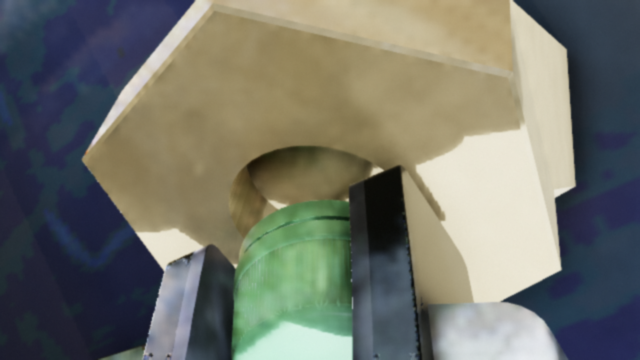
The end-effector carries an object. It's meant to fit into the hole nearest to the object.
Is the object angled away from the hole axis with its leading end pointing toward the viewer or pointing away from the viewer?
away
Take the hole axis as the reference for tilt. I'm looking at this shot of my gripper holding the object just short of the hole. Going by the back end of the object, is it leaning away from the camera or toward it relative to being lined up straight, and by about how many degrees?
Toward the camera, 2.1°
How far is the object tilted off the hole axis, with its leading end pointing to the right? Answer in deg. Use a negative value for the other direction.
-10.4
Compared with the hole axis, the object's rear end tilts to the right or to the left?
right
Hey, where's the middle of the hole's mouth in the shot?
[320, 217]
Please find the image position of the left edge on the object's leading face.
[239, 252]
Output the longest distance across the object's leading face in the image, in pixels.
170
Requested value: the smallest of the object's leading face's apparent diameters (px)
112
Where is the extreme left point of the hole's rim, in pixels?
[228, 197]
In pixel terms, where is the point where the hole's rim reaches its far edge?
[308, 275]
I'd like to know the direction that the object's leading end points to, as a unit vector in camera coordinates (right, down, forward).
[-0.02, -0.68, 0.73]
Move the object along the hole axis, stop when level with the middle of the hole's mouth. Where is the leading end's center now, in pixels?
[332, 220]
